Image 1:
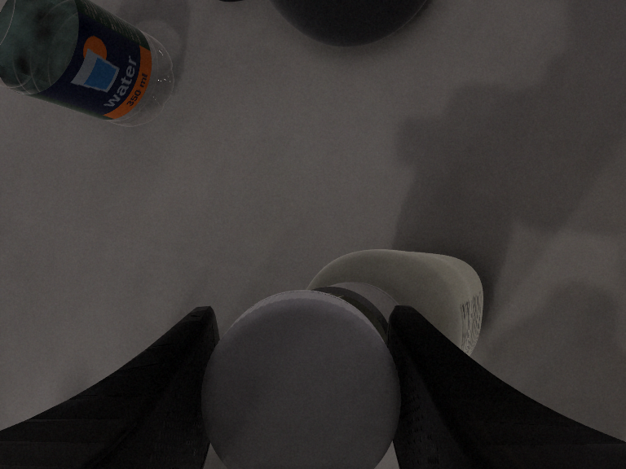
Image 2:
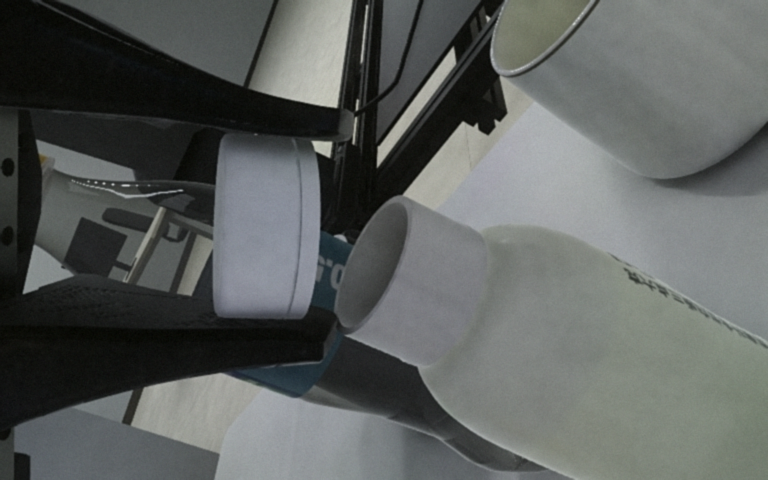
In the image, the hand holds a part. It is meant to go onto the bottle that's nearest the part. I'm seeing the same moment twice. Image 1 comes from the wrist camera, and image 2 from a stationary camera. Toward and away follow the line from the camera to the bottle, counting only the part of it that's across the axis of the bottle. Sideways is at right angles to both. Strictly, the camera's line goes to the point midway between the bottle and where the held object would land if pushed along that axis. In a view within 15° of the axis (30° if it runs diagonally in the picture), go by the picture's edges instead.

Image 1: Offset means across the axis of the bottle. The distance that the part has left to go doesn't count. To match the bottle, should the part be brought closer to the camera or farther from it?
Closer

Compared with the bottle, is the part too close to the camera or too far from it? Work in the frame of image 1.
Too far

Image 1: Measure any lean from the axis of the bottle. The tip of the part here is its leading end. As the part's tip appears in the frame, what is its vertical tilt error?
Tip tilted up

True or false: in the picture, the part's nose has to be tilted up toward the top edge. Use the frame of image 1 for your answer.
False

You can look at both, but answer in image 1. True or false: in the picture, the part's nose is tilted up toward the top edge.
True

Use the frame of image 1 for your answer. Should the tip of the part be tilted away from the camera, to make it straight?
No

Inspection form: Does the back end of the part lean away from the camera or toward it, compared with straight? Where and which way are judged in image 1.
The back end leans 19.1° toward the camera.

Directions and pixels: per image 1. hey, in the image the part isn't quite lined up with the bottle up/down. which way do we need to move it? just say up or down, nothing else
up

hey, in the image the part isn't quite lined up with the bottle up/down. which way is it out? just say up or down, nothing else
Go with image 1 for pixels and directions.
down
